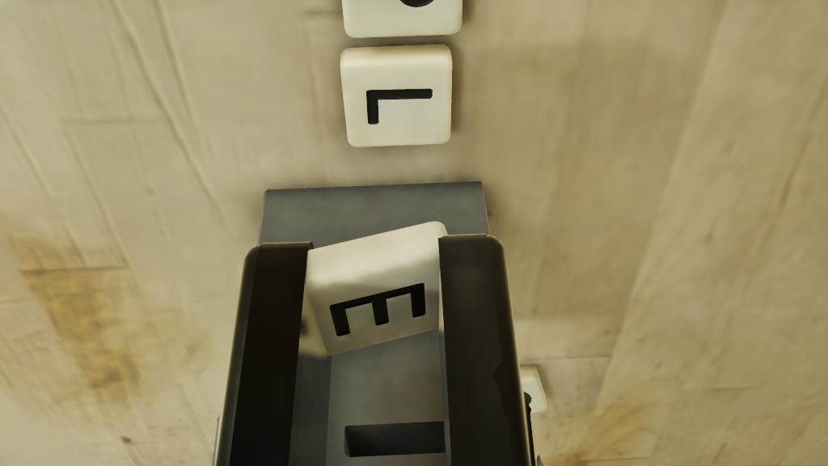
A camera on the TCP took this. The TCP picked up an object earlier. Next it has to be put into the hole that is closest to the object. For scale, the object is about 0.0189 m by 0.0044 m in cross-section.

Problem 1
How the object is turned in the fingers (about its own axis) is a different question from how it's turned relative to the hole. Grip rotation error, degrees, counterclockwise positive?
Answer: +13°
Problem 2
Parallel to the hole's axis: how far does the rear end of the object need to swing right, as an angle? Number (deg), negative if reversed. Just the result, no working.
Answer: 1
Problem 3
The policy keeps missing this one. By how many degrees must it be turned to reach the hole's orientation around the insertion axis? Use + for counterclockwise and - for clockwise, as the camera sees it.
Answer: -12°
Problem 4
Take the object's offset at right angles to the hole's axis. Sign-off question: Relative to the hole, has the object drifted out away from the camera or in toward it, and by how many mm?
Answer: Out away from the camera, 3.3 mm
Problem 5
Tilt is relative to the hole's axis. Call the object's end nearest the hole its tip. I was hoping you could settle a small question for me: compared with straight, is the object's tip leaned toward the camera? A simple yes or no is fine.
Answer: No
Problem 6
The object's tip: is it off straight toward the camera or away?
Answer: Away, by 9°.
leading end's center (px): (378, 330)
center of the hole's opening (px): (409, 438)
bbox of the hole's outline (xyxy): [343, 419, 476, 457]
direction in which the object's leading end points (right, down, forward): [0.03, 0.56, 0.83]
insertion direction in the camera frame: [0.01, 0.69, 0.73]
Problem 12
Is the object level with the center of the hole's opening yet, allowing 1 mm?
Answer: no
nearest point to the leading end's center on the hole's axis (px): (406, 349)
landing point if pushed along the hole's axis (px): (386, 420)
